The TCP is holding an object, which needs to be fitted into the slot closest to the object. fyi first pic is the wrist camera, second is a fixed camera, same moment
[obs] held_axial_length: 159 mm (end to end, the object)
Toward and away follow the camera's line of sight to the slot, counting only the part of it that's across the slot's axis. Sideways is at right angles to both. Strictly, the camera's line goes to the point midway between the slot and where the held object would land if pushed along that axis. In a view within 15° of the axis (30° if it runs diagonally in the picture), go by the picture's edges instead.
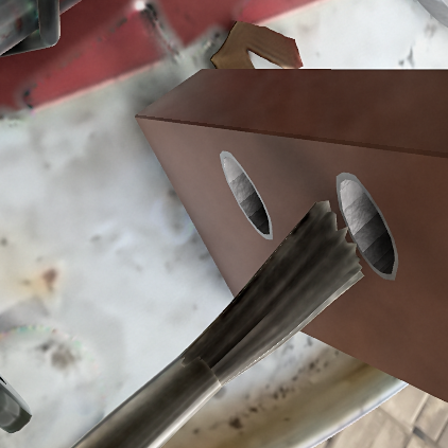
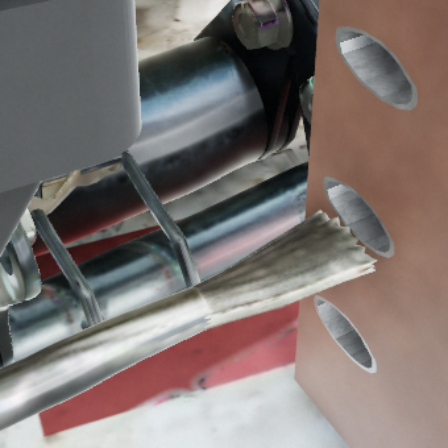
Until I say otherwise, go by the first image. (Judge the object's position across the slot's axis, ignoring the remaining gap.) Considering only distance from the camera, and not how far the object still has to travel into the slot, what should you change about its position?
Move it closer to the camera

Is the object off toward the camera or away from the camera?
away from the camera

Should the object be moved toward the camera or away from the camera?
toward the camera
